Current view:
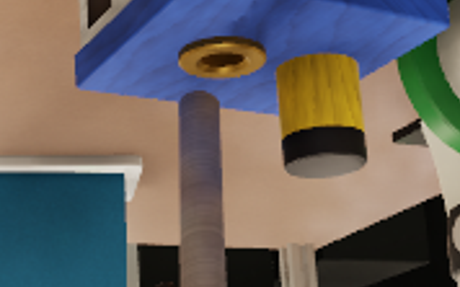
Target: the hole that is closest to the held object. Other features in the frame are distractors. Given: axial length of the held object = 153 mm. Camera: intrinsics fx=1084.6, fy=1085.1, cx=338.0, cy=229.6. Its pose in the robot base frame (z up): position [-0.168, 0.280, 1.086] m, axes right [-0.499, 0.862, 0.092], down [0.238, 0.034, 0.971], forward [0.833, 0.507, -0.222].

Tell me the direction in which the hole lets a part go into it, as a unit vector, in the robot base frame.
[0.00, 0.00, -1.00]
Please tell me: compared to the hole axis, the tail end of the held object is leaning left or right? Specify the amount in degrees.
Left, 2°
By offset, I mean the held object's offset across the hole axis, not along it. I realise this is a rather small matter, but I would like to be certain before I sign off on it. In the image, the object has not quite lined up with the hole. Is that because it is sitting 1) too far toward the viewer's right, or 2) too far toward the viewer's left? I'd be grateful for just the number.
2
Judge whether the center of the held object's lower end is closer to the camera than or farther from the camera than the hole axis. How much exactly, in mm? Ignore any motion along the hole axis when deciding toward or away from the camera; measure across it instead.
Farther, 6 mm
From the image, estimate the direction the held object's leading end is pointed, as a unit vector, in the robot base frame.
[0.31, 0.18, -0.93]
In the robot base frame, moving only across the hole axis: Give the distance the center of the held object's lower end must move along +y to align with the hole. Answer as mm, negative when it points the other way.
2
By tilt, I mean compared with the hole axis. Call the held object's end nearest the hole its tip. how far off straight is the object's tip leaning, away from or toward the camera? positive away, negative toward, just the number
+21°
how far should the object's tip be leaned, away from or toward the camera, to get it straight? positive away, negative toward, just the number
-21°
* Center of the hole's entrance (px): (223, 63)
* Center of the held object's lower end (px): (198, 97)
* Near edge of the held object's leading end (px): (198, 85)
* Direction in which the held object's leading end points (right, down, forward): [-0.09, -0.83, 0.56]
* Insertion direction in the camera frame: [-0.09, -0.97, 0.22]
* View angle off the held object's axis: 49°
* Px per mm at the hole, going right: 5.2
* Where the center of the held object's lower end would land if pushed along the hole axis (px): (197, 76)
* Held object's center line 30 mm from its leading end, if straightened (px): (209, 246)
